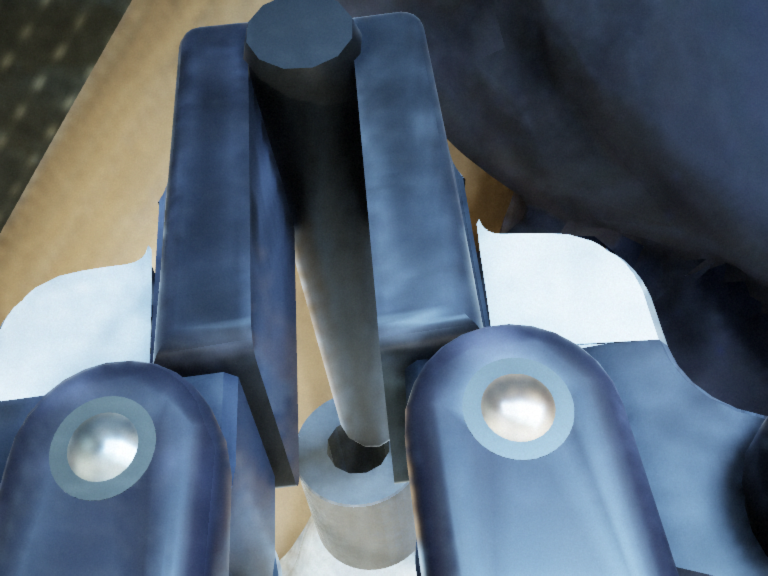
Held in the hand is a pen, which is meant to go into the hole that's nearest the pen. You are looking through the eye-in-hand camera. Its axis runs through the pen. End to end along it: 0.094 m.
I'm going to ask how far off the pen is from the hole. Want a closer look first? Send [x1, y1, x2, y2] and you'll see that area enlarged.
[240, 230, 520, 510]
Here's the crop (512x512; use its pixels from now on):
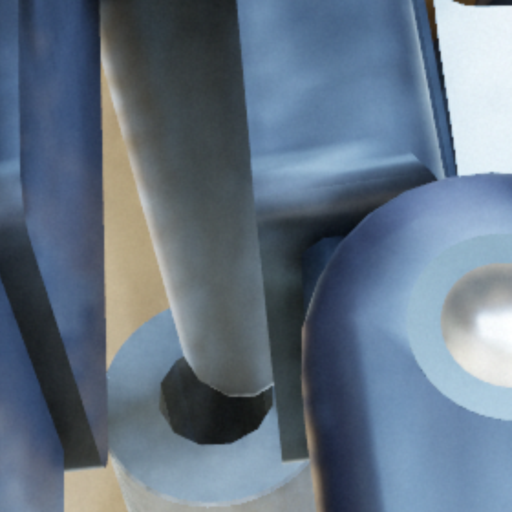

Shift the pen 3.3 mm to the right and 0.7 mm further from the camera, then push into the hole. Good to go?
No. That move goes the wrong way. Tilt the pen's rear end 11° further from the camera, pivoting on its leading end. Shift the pen 3.3 mm to the left and 0.7 mm further from the camera. Then guide it straight in.
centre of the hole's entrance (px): (216, 394)
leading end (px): (241, 354)
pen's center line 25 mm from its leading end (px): (223, 252)
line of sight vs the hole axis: 31°
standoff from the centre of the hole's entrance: 7.7 mm
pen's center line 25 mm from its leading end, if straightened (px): (215, 204)
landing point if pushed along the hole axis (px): (248, 393)
